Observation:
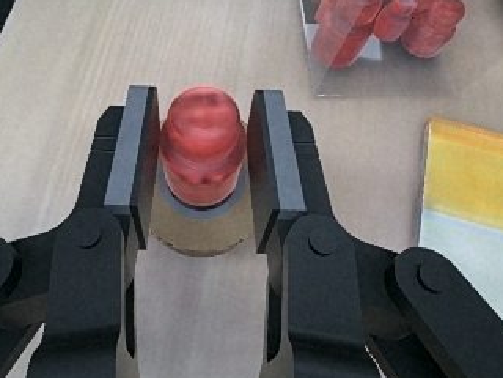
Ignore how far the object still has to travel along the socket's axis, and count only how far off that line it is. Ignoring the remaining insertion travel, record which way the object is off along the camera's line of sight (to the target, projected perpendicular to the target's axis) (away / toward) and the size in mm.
Toward, 2 mm
